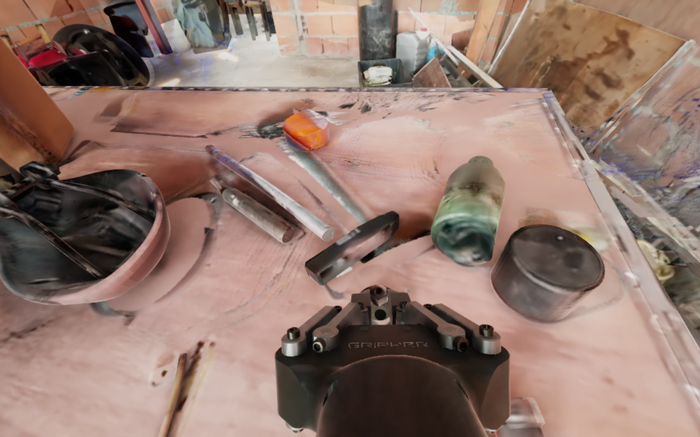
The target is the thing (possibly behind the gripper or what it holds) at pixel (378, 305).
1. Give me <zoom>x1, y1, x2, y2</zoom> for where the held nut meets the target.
<zoom>320, 270, 420, 370</zoom>
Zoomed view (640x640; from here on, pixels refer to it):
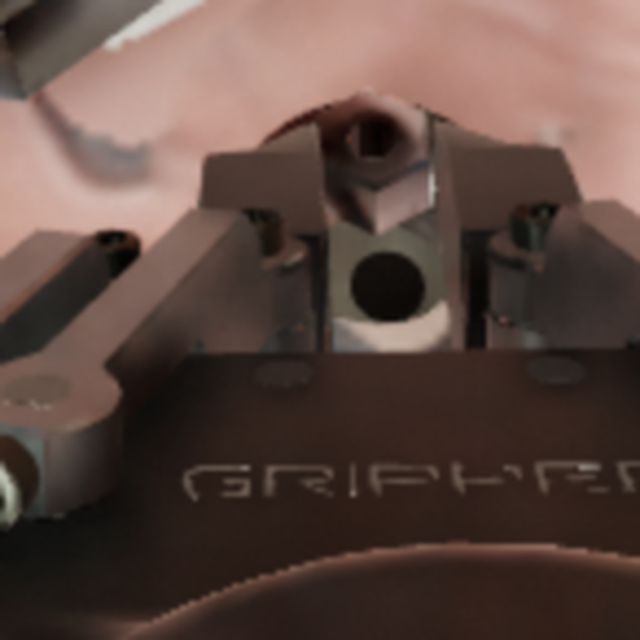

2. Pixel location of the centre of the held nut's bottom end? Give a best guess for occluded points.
[372, 185]

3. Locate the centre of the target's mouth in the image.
[375, 225]

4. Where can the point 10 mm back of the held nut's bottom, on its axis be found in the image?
[371, 134]

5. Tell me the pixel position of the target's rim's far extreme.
[378, 135]

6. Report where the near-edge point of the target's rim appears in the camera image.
[371, 323]

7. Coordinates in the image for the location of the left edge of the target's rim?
[274, 218]

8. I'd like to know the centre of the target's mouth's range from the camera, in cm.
23.9 cm

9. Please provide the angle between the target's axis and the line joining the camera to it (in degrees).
27°

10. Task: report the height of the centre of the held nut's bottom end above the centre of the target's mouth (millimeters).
3.6 mm

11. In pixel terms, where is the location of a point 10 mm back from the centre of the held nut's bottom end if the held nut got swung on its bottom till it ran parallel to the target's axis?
[373, 145]

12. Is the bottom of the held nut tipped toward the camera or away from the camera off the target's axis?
toward

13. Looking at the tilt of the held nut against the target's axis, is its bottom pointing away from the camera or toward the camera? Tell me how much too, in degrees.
toward, 9°

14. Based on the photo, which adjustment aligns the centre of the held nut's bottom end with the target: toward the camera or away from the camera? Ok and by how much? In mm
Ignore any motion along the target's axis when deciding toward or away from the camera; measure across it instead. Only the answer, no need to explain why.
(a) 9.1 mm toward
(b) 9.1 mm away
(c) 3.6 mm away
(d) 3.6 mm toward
d

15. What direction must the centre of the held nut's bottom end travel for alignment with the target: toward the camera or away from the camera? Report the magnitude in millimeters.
toward, 3.6 mm
